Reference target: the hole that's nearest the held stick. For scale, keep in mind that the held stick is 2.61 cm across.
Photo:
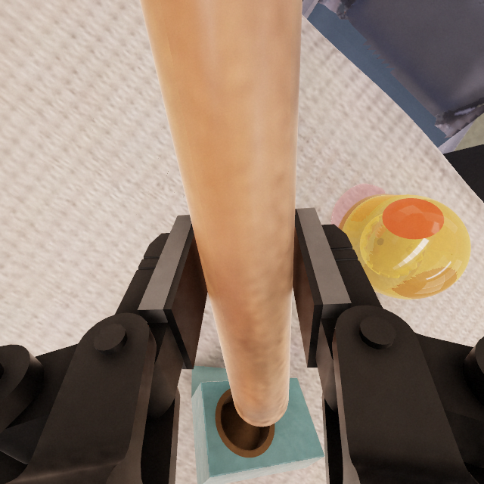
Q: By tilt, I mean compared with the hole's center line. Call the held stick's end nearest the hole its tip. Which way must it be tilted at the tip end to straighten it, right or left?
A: left
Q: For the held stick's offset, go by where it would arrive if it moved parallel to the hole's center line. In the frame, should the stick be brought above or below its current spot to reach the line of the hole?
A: Below
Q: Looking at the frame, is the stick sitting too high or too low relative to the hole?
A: Too high
